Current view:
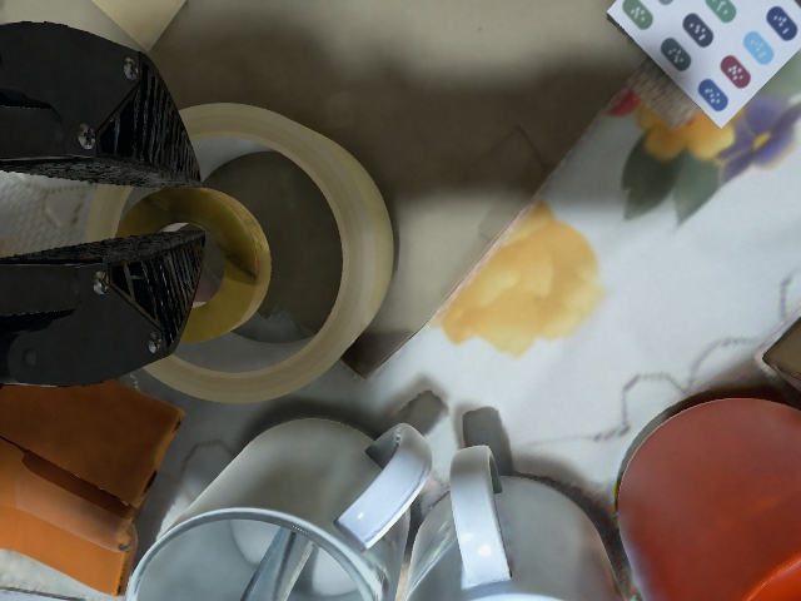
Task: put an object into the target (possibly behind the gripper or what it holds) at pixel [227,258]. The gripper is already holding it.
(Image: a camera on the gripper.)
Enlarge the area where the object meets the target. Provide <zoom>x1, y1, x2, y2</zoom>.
<zoom>0, 0, 480, 480</zoom>
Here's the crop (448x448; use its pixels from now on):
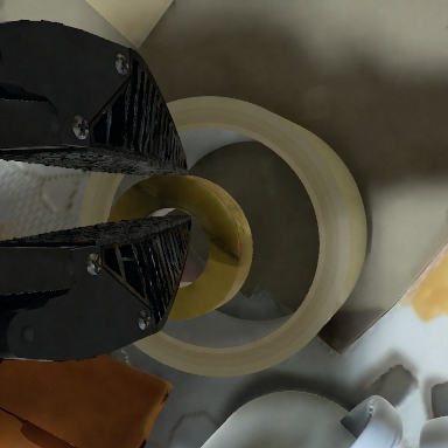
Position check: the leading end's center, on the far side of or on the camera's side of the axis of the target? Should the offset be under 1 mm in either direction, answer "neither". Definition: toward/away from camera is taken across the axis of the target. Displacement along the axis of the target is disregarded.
Far side
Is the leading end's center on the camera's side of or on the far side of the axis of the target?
Far side
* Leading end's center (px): (187,245)
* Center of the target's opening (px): (211,241)
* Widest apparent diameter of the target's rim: 222 px
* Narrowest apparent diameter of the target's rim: 207 px
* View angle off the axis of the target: 22°
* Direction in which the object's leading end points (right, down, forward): [0.16, -0.15, 0.98]
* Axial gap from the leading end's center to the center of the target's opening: 4 mm
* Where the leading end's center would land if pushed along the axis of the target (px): (192,244)
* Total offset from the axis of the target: 7 mm
